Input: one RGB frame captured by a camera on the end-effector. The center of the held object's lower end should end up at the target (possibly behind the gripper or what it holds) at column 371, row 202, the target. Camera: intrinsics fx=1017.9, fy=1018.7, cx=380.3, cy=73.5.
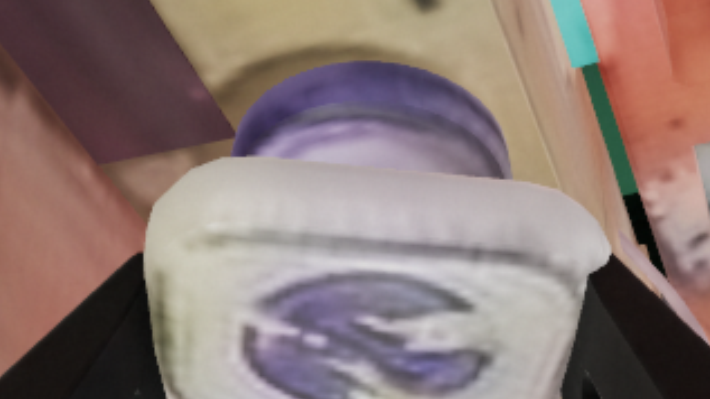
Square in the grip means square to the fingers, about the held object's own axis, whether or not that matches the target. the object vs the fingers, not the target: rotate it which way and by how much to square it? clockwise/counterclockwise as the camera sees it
counterclockwise, 7°
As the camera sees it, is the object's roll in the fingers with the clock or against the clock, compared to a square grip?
with the clock
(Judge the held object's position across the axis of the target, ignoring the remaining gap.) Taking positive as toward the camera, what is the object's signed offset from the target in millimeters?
+3.6 mm
